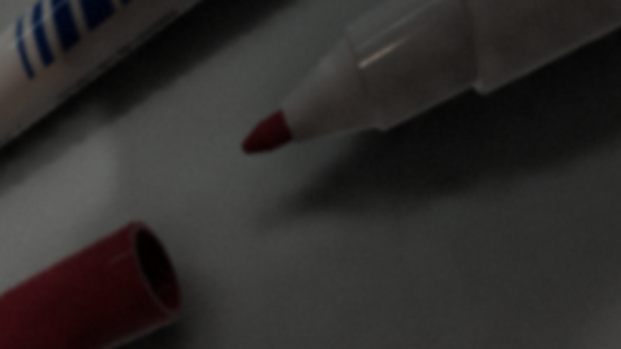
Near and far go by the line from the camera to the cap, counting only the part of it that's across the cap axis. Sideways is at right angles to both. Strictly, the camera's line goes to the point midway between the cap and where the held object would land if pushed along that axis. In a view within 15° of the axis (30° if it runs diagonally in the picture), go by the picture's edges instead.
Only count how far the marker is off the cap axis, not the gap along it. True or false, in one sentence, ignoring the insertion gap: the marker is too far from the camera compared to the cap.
True, it is too far from the camera.

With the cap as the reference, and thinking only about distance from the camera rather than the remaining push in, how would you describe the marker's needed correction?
Closer to the camera

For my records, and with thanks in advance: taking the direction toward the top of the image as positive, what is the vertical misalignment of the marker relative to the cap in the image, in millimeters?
+8.8 mm

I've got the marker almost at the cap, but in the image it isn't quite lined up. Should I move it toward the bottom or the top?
bottom
